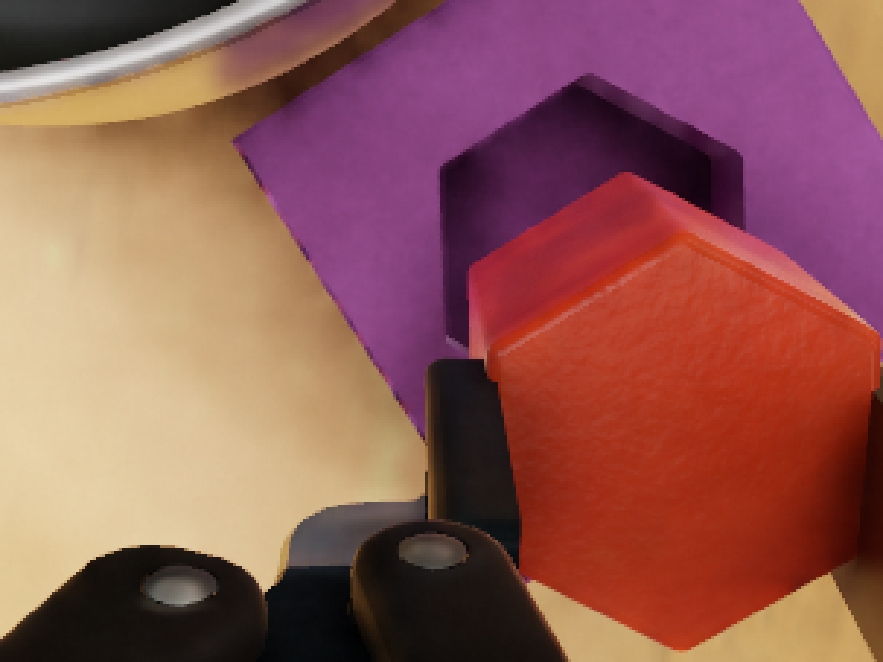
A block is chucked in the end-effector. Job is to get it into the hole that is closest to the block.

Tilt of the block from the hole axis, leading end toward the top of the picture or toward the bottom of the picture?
Up
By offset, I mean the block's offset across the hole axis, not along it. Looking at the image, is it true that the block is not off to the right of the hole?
No
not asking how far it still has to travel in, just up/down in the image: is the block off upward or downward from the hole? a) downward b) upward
a
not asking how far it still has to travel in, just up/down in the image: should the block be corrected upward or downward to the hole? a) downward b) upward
b
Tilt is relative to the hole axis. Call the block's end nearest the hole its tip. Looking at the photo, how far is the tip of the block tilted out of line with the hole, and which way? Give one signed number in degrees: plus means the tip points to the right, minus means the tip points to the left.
2°
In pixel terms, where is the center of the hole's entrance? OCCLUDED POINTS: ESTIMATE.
[593, 249]
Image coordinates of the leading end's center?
[625, 347]
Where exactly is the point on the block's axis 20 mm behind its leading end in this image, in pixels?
[651, 393]
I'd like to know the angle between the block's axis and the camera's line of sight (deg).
17
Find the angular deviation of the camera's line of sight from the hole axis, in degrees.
10
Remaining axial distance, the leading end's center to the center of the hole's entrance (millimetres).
Hard to tell when looking along the axis: probably 3 to 24 mm. A look from the side would help.
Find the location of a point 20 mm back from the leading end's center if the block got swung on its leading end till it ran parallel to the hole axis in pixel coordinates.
[660, 366]
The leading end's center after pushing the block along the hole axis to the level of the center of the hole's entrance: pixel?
[610, 338]
